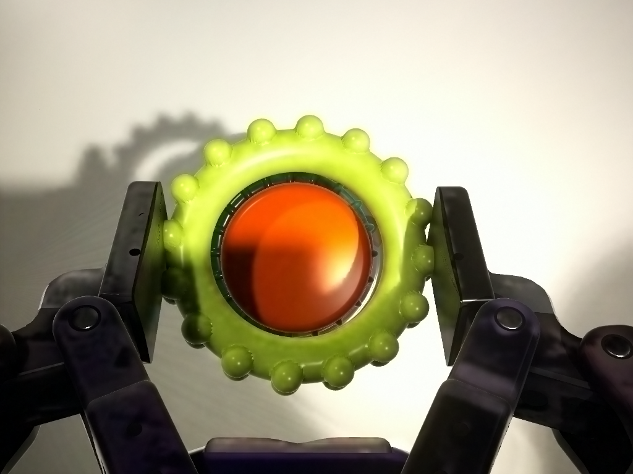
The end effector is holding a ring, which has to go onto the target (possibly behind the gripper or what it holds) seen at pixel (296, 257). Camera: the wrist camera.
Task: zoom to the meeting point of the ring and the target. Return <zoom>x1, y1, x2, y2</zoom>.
<zoom>160, 90, 520, 450</zoom>
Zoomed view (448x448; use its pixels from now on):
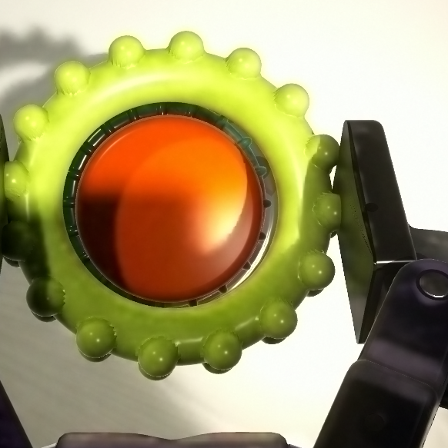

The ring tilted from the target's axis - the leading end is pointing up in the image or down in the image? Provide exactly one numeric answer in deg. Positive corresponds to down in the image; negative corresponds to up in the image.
15

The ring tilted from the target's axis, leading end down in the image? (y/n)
yes

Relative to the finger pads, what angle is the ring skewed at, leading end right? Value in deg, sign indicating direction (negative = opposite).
0

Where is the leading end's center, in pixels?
[170, 210]

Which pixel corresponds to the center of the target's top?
[169, 208]

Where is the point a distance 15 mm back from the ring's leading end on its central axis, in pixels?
[172, 192]

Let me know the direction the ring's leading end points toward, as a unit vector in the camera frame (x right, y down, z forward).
[-0.05, 0.26, 0.97]

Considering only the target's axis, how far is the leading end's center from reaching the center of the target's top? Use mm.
Hard to tell from nearly end-on: about 0 to 14 mm. A look from the side would settle it.

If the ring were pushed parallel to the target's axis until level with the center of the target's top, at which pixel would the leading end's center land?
[169, 209]

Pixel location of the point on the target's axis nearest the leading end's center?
[170, 210]

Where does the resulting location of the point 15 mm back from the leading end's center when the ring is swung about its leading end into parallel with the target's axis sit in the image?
[171, 212]
